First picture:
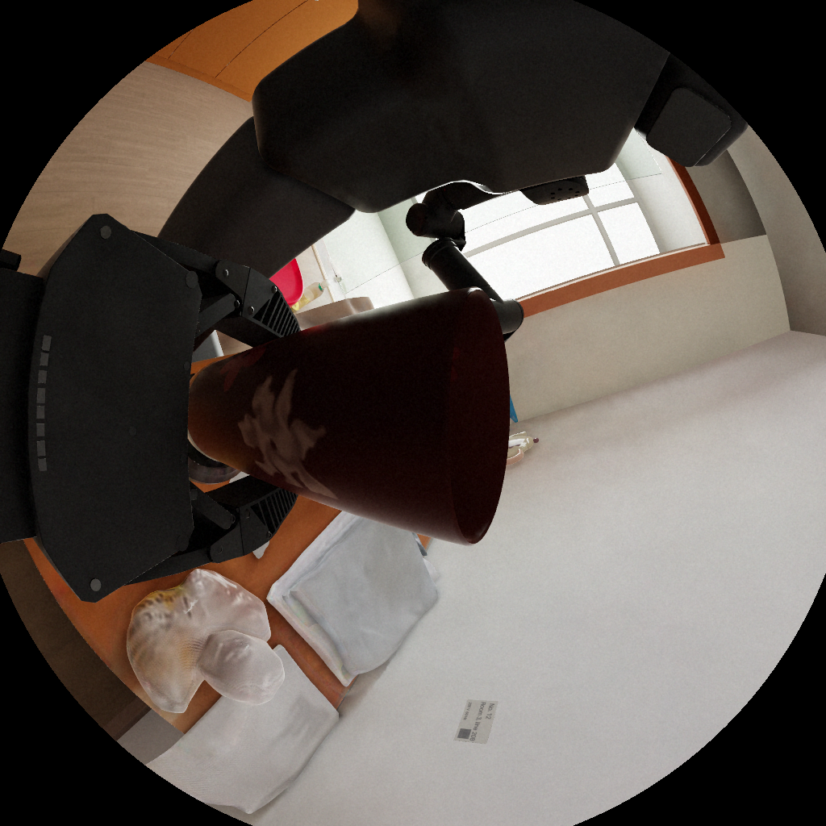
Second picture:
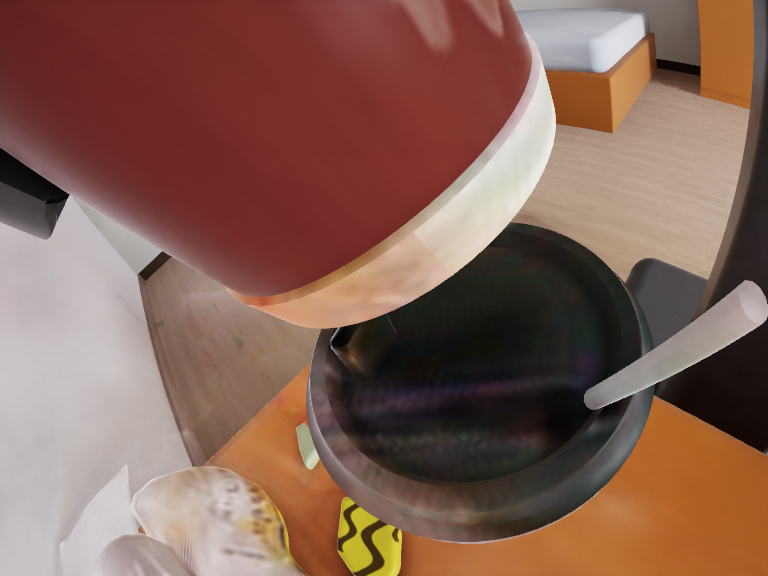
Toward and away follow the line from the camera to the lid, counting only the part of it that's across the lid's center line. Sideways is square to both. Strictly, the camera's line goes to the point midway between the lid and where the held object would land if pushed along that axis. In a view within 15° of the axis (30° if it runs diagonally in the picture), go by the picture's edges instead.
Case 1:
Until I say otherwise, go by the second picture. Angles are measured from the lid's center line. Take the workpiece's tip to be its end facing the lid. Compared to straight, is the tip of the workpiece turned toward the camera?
No

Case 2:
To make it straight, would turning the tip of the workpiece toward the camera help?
Yes

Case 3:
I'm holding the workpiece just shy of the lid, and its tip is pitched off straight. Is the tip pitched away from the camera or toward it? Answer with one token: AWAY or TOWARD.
AWAY

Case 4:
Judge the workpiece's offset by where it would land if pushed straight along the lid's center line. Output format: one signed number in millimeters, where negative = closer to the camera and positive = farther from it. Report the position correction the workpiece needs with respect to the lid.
-10.4

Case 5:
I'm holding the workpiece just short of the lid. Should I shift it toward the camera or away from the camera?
I should shift it toward the camera.

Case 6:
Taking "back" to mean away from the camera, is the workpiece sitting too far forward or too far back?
too far back

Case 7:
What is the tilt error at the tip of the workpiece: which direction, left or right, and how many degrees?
Right, 16°

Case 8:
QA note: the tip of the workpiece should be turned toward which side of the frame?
Left

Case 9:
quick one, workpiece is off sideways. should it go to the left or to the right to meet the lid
to the right

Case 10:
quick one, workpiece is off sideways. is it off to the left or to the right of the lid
to the left
